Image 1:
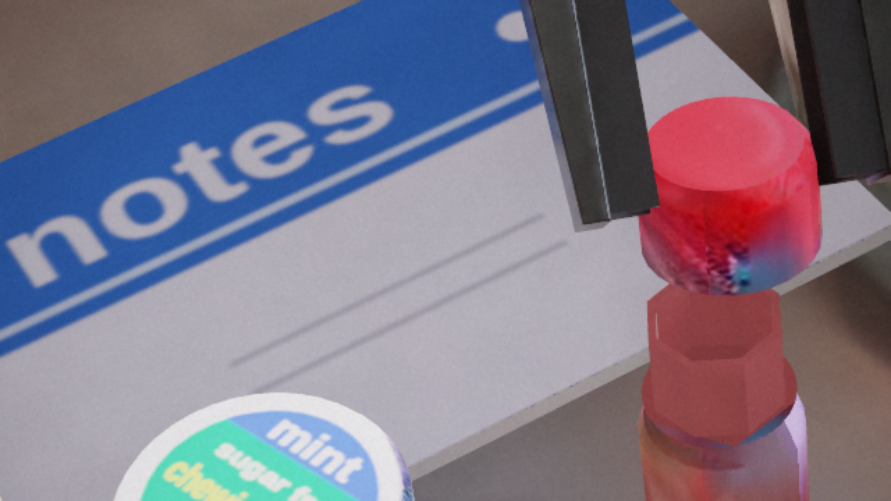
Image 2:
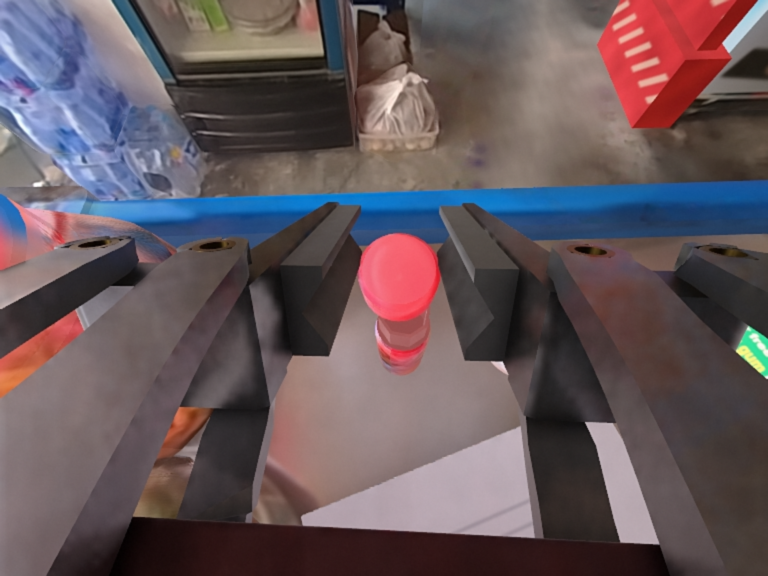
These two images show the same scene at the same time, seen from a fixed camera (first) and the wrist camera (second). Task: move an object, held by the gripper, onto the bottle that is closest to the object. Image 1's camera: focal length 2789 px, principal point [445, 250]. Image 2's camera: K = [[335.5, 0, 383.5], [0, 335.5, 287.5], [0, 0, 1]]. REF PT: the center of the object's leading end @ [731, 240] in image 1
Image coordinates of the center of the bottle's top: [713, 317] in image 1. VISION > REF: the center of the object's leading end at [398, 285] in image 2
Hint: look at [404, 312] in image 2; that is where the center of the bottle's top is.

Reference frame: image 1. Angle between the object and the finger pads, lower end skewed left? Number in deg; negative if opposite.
0
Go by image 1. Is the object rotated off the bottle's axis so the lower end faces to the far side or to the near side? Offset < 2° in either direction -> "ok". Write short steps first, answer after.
If it were straight, the object would be seen about 45° from end-on
It's seen about 52° from end-on
Its rear end leans 52 - 45 = 7° to the far side, so its lower end points to the near side
Answer: near side
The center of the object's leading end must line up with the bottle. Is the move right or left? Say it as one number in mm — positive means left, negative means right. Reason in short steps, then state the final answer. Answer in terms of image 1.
Lower end at [731, 240], bottle at [713, 317]
Gap along the axis ≈ 21.0 mm
Pushed straight on, it lands at [737, 330]
Its miss has a component of 22.4 px right
Scale that way ≈ 6.06 px/mm
Offset = 22.4 / 6.06 = 3.7 mm
Answer: 3.7
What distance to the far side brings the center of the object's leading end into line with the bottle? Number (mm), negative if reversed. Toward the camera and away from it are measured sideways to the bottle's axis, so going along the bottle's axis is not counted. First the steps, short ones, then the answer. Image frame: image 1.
Image 1: lower end at [731, 240], bottle at [713, 317]
Image 2: lower end at [398, 285], bottle at [404, 312]
Let g be the gap along the axis, d the offset away from image 1's camera, and s the offset to the right in image 1
s ≈ 3.7 mm
In image 1 it looks 12.0 mm out along the axis: 0.69 g + 0.72 d = 12.0
In image 2 it looks 10.3 mm out along the axis: 0.33 g - 0.94 d + 0.06 s = 10.3
Solving: g = 20.9 mm, d = -3.4 mm
Answer: 3.4
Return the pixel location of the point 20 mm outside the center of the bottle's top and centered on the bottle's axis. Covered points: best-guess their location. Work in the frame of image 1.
[707, 231]
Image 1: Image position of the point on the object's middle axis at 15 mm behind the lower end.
[725, 165]
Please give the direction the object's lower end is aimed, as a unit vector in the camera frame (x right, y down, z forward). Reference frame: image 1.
[0.12, 0.78, 0.61]
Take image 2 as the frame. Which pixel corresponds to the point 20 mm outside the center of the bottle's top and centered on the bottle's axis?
[406, 295]
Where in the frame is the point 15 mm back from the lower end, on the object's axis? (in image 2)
[398, 272]
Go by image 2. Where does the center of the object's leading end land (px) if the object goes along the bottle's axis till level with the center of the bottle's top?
[397, 303]
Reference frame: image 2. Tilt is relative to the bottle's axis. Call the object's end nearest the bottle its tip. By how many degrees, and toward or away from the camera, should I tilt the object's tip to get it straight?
7 degrees, toward the camera.
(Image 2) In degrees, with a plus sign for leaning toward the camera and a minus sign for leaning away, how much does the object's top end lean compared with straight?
+7°
